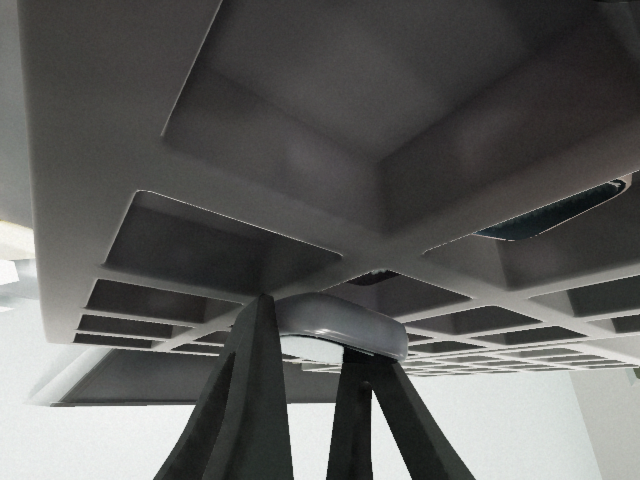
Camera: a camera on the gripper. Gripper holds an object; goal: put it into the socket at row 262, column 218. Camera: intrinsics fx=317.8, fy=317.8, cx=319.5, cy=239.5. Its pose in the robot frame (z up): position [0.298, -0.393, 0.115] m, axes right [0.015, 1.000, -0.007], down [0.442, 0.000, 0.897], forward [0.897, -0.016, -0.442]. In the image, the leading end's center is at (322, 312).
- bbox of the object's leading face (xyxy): [245, 283, 412, 330]
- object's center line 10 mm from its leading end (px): (316, 347)
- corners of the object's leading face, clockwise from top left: (245, 305), (314, 283), (412, 321), (326, 330)
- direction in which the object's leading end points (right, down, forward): [0.16, -0.88, 0.45]
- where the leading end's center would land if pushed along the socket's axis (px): (322, 258)
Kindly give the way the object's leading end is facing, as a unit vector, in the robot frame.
[0.01, 0.15, -0.99]
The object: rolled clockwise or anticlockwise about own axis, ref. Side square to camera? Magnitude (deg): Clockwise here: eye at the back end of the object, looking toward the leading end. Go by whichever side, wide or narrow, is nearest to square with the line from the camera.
clockwise, 33 degrees
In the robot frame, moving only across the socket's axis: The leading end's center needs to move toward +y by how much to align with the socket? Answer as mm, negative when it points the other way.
-34.5
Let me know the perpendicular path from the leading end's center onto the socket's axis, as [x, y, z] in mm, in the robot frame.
[3.0, -34.5, 0.0]
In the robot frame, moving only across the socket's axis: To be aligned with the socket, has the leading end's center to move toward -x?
no
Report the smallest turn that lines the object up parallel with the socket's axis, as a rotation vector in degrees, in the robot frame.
[-9, 1, 0]
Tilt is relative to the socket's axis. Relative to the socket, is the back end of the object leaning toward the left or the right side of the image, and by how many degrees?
Toward the left side, 9 degrees
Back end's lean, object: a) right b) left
b
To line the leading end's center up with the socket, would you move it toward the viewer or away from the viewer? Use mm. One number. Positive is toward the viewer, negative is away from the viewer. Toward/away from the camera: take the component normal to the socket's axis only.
-9.4
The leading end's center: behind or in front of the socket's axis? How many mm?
in front, 9.4 mm
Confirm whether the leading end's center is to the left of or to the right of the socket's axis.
right
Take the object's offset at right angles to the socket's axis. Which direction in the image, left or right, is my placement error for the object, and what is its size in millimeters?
Right, 33.4 mm
